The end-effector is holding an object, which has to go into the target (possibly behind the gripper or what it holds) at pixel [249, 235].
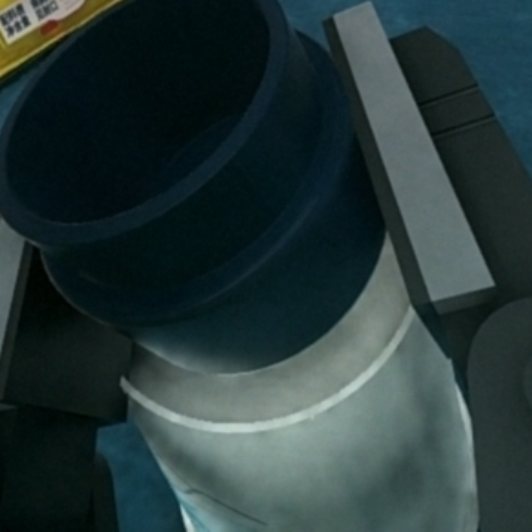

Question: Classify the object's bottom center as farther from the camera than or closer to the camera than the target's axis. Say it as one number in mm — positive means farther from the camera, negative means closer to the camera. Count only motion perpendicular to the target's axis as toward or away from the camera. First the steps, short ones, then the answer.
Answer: Bottom at [248, 215], target at [249, 235]
Gap along the axis ≈ 8.2 mm
Pushed straight in, it lands at [259, 248]
Its miss has a component of 16.0 px closer to the camera
Scale that way ≈ 5.41 px/mm
Offset = 16.0 / 5.41 = 3.0 mm
=> -3.0

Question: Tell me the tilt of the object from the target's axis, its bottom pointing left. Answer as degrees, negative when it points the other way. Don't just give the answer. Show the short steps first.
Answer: Bottom at [248, 215]
30 mm back along its center line: [136, 87]
If it were straight, that would be at [191, 49]
The difference has a component of 63.4 px left
At about 9.12 px/mm, that's 63.4 / 9.12 = 7.0 mm
Its upper end leans asin(7.0 / 30) = 13° that way, so its bottom points right
=> -13

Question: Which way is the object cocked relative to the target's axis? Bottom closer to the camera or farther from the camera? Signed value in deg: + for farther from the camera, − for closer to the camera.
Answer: 4
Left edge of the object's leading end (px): [126, 282]
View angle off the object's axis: 37°
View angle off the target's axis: 37°
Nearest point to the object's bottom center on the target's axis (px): [237, 202]
